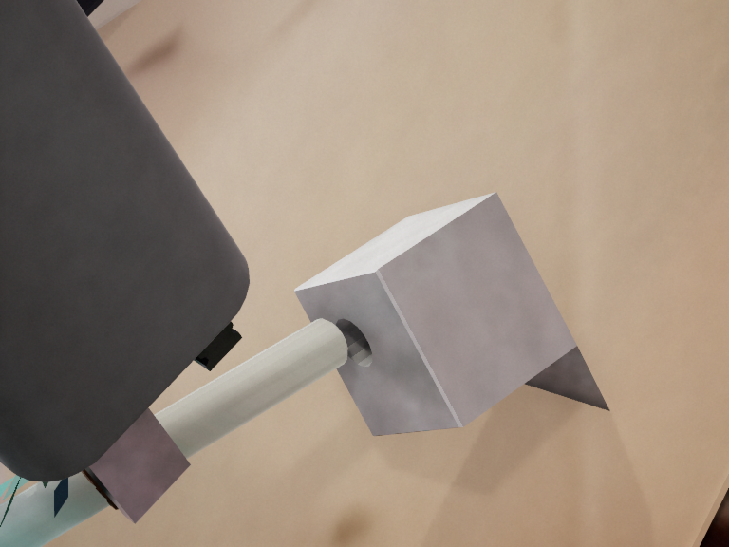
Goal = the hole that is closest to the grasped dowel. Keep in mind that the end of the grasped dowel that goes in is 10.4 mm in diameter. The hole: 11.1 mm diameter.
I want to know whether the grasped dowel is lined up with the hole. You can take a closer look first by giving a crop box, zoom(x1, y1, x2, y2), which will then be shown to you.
zoom(210, 240, 460, 490)
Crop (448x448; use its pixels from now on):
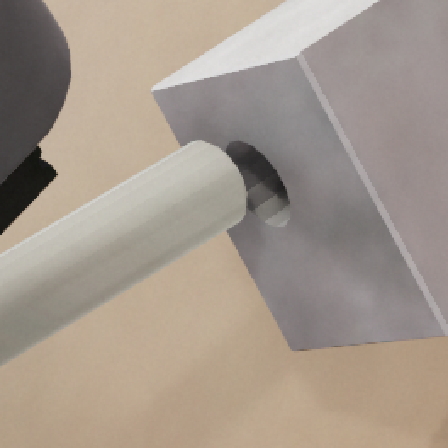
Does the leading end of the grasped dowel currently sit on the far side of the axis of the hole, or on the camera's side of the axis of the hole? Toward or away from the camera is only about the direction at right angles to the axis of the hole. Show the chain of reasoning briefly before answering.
Leading end at (222, 178), hole at (257, 183)
Gap along the axis ≈ 2.2 mm
Pushed straight in, it lands at (236, 168)
Its miss has a component of 8.9 px away from the camera
Scale that way ≈ 4.0 px/mm
Offset = 8.9 / 4.0 = 2.2 mm
Answer: far side
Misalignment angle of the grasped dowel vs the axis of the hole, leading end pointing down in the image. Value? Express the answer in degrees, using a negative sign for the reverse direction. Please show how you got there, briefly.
Leading end at (222, 178)
20 mm back along its center line: (86, 258)
If it were straight, that would be at (88, 266)
The difference has a component of 7.7 px up in the image
At about 8.99 px/mm, that's 7.7 / 8.99 = 0.9 mm
Its tail end leans asin(0.9 / 20) = 3° that way, so its leading end points down in the image
Answer: 3
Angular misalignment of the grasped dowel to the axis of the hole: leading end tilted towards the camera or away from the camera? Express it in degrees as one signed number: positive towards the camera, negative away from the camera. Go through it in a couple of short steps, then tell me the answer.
If it were straight, the grasped dowel would be seen about 63° from end-on
It's seen about 61° from end-on
Its tail end leans 63 - 61 = 2° towards the camera, so its leading end points away from the camera
Answer: -2
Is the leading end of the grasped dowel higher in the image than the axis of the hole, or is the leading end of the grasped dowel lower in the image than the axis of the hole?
higher
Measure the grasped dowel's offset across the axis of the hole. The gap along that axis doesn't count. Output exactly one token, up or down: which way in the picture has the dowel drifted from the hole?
up
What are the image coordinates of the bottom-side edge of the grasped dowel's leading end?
(246, 217)
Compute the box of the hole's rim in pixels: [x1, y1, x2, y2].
[224, 140, 290, 227]
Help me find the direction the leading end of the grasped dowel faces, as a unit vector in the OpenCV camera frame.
[0.75, -0.43, 0.50]
